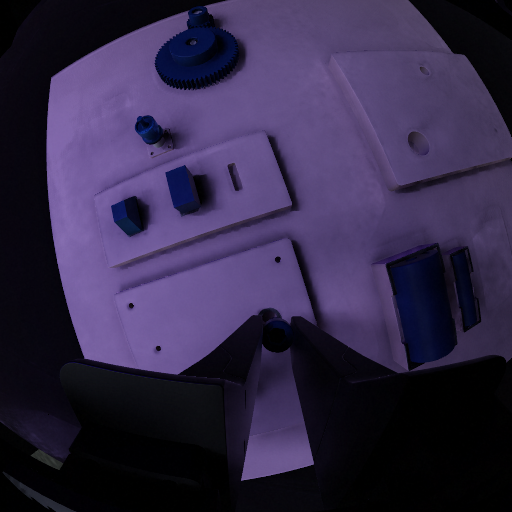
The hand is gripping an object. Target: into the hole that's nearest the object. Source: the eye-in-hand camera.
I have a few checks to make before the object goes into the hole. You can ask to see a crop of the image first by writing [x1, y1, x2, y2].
[230, 280, 330, 380]
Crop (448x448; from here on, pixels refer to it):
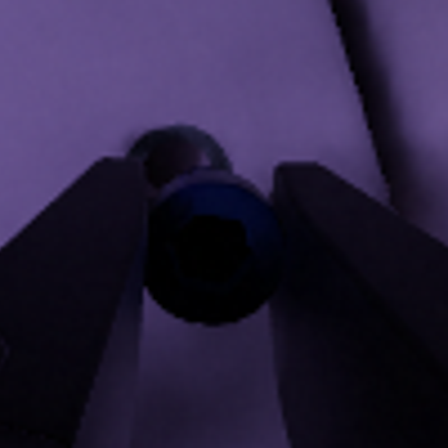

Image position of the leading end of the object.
[203, 203]

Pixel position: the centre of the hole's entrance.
[176, 176]

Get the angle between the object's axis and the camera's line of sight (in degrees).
9°

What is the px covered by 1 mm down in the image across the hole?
8.0

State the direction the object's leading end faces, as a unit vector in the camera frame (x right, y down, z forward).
[0.05, 0.11, 0.99]

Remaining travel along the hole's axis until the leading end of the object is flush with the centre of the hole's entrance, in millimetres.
Hard to tell when looking along the axis: probably 14 to 29 mm. A side view would help.

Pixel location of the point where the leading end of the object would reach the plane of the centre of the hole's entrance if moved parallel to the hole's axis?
[197, 170]

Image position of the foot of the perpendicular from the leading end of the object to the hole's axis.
[180, 209]

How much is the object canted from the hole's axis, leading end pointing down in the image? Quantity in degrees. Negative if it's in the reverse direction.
+4

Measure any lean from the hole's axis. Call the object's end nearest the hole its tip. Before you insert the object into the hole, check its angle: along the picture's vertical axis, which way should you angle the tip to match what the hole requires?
Up

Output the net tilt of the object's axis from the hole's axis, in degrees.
4°
